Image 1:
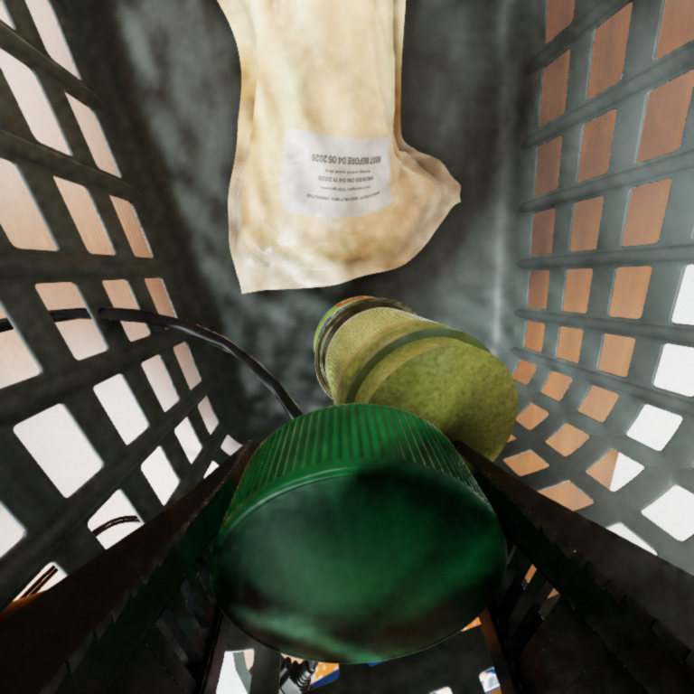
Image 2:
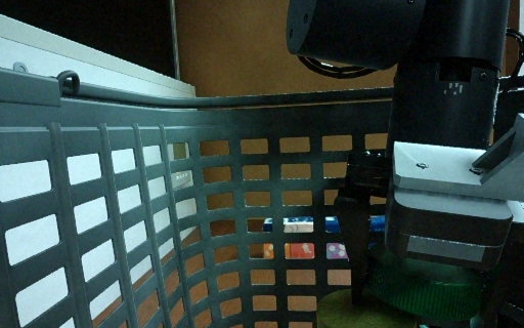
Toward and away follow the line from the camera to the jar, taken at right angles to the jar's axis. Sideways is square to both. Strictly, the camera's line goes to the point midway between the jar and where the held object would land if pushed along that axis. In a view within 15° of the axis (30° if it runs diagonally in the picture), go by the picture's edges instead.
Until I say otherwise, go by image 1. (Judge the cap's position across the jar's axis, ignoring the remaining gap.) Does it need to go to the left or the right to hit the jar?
right

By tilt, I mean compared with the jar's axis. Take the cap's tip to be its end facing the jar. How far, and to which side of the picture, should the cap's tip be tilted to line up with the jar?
8° to the left

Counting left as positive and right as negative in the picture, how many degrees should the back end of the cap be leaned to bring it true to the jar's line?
-8°

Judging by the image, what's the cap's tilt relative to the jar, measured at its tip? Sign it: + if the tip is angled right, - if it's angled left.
8°
